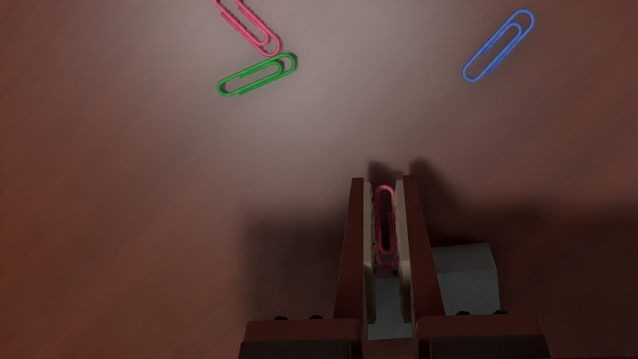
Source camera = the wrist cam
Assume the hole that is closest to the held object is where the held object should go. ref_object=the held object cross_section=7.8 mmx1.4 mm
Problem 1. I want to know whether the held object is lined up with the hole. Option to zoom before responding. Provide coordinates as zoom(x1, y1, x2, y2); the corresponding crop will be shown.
zoom(340, 180, 450, 290)
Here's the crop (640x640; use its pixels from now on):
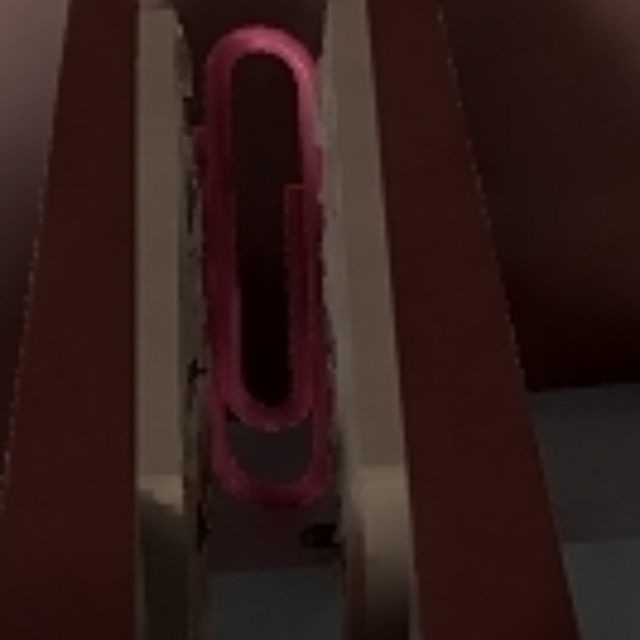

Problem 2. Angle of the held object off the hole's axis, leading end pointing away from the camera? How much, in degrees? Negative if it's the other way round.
1.5

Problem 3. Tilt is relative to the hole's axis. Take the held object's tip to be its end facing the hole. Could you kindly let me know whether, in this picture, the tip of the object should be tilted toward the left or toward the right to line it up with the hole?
The tip should be tilted toward the right.

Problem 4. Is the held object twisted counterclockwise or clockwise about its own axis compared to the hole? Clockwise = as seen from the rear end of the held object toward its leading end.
clockwise

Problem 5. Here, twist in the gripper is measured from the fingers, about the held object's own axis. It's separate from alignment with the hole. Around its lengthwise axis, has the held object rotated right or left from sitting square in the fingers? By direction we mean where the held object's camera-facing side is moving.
left

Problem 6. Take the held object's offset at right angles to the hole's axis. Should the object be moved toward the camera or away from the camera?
toward the camera
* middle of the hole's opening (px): (391,529)
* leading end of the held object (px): (273,509)
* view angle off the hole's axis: 66.6°
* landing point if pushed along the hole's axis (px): (275,527)
